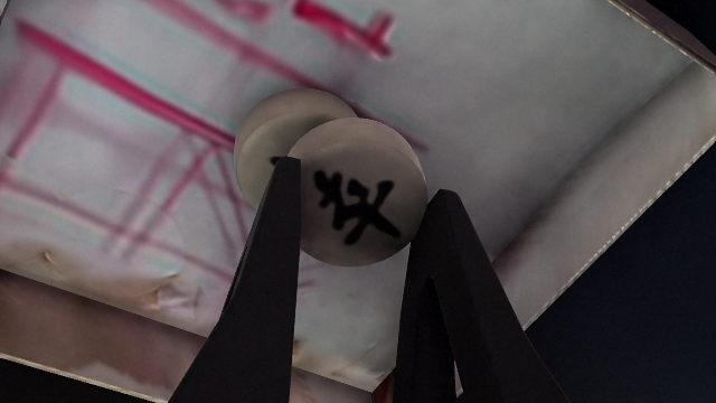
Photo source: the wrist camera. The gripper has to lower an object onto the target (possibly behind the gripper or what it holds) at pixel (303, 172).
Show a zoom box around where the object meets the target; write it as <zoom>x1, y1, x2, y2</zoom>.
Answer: <zoom>190, 0, 590, 400</zoom>
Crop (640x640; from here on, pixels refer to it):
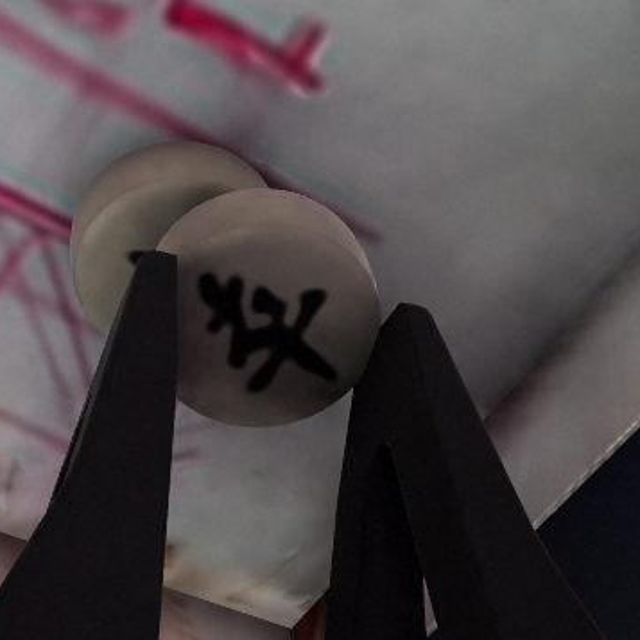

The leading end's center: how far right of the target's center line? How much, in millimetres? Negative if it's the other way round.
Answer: 8.5

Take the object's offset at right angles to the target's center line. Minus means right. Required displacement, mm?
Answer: 8.5 mm

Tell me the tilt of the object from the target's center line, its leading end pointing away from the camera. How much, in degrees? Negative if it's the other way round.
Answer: 7

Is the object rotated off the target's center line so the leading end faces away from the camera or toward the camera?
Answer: away

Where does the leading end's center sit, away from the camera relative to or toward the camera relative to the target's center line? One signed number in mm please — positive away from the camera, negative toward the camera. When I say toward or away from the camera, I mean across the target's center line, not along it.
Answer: -0.6

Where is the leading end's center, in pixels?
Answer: (256, 288)

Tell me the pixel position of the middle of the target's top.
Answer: (182, 275)

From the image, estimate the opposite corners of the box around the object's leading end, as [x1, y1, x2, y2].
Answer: [143, 185, 366, 382]

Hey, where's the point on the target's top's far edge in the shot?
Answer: (198, 359)

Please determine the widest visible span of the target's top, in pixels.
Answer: 217

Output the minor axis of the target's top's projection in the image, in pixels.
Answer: 177

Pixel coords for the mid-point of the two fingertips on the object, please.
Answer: (273, 305)

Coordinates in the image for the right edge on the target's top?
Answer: (289, 257)

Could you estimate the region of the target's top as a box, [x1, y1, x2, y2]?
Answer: [72, 182, 289, 360]

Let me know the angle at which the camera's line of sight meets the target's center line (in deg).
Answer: 35

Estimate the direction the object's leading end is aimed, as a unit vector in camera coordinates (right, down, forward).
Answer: [-0.11, -0.50, 0.86]

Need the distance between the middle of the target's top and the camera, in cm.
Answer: 15.6 cm

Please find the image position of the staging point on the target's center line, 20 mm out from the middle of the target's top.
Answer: (196, 380)

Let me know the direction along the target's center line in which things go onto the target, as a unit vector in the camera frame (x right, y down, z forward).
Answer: [-0.13, -0.60, 0.79]

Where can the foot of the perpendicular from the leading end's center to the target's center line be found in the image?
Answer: (185, 304)

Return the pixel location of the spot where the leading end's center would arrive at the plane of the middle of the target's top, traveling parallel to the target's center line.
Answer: (250, 259)

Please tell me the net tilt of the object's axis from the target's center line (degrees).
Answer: 7
